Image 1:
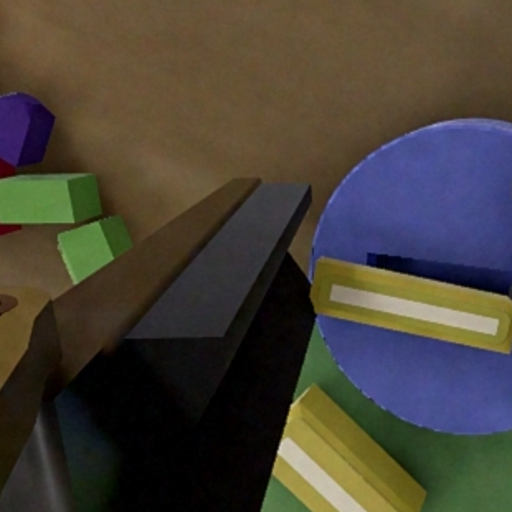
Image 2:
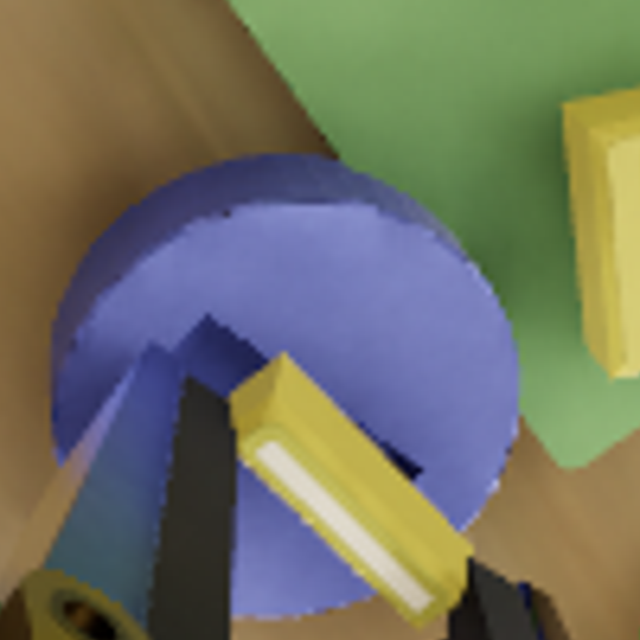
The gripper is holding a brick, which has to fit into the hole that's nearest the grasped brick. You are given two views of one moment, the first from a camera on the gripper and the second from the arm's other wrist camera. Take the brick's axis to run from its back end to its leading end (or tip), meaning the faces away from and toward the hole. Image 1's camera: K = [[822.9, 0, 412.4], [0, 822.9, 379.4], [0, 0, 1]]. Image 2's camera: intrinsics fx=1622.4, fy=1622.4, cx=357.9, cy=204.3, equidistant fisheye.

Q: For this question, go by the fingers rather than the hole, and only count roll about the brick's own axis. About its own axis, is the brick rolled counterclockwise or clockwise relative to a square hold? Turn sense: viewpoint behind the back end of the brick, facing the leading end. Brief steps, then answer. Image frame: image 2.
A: Across its leading end, its midline runs from (257, 372) to (446, 565)
Square in the fingers, that would run from (235, 394) to (469, 546)
So it's rolled about 13° clockwise
Answer: Clockwise
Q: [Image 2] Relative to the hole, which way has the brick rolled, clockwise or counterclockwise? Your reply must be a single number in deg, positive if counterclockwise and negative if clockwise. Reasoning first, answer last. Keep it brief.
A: Across its leading end, its midline runs from (257, 372) to (446, 565)
Matched to the hole, that would run from (245, 382) to (458, 556)
So it's rolled about 6° clockwise
Answer: -6
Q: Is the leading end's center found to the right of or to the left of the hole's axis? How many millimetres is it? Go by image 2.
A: Right, 4.4 mm
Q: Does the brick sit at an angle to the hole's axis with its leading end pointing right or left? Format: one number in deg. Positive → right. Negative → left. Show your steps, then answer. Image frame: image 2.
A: Leading end at (354, 472)
10 mm back along its center line: (348, 519)
If it were straight, that would be at (373, 518)
The difference has a component of 23.9 px left
At about 9.47 px/mm, that's 23.9 / 9.47 = 2.5 mm
Its back end leans asin(2.5 / 10) = 14° that way, so its leading end points right
Answer: +14
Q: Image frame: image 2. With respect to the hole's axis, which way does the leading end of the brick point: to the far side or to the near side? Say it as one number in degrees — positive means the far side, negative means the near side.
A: +5
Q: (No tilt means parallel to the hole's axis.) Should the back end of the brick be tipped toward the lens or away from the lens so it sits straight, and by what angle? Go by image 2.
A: Away from the lens, 5°
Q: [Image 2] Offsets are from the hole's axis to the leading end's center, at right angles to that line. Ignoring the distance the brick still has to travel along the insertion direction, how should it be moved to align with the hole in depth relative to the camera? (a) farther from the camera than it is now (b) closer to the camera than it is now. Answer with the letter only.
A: b
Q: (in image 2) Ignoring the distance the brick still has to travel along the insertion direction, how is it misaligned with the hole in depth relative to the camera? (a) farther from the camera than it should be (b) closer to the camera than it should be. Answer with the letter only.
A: a
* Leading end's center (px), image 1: (413, 300)
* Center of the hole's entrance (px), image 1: (460, 291)
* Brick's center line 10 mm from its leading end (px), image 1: (414, 308)
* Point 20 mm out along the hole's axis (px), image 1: (440, 326)
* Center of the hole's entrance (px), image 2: (293, 423)
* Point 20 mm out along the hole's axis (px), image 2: (326, 515)
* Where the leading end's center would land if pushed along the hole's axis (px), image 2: (344, 448)
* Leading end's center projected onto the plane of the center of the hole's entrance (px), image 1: (420, 292)
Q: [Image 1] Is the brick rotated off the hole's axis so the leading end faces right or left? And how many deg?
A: Left, 12 deg
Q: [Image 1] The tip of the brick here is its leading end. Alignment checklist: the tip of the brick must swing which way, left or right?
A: right
